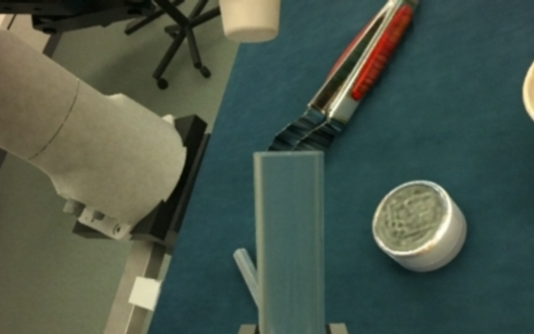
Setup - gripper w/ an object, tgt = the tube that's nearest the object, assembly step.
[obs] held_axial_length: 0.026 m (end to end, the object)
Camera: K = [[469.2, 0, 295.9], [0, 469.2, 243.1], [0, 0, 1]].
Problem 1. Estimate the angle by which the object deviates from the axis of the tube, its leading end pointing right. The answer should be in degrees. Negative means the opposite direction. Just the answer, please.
1
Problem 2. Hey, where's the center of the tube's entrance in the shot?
(288,151)
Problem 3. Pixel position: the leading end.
(251,36)
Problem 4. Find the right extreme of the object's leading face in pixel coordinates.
(278,36)
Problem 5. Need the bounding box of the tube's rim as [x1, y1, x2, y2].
[257, 151, 319, 152]
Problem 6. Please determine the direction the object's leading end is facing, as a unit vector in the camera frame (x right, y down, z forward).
[0.03, 0.98, 0.19]
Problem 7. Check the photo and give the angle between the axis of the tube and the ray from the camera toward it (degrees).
90 degrees
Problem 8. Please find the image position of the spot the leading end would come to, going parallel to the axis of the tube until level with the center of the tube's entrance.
(255,152)
